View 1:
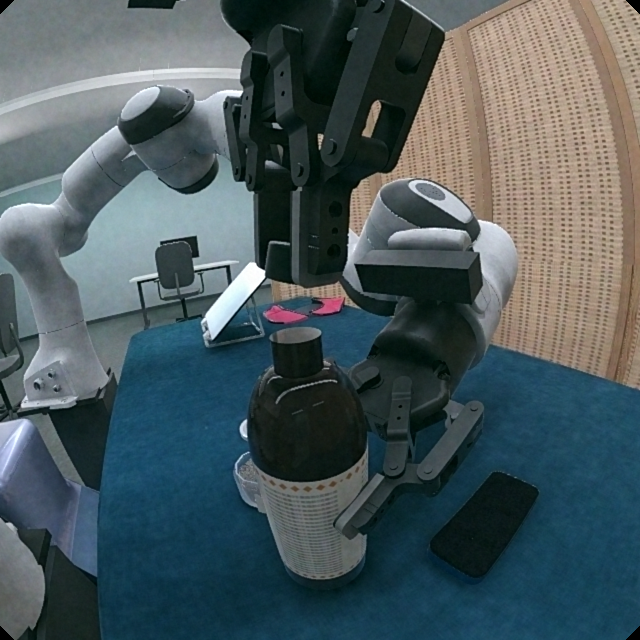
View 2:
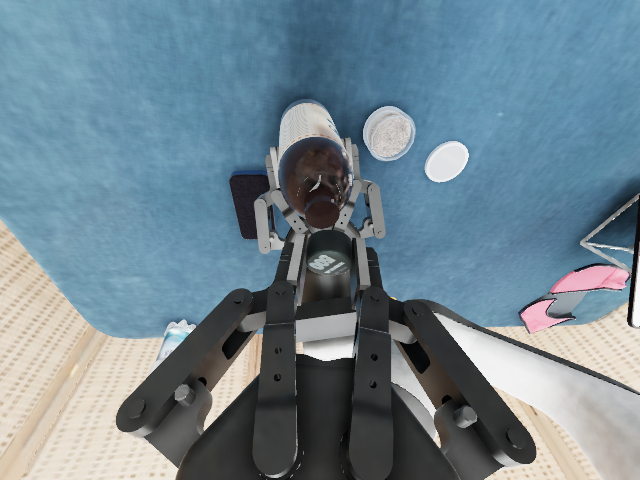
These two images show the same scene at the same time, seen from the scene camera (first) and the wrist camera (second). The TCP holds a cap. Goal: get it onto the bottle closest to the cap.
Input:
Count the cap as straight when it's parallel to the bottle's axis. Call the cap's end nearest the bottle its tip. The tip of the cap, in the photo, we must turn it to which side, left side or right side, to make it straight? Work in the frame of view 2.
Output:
left

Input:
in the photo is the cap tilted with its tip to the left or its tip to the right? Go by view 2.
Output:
right

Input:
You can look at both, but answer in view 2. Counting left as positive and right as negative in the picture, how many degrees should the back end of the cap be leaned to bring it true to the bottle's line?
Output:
-11.0°

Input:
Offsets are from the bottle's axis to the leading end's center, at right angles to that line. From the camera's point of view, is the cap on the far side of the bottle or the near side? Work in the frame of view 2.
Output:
The far side

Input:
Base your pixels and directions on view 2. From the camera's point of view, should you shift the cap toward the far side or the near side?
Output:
The near side

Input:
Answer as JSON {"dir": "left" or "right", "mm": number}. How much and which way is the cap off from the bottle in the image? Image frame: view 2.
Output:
{"dir": "right", "mm": 1.2}

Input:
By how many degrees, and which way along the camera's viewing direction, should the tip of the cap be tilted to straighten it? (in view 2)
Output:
10.1° away from the camera

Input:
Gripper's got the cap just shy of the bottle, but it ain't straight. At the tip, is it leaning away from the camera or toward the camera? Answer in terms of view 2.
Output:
Toward
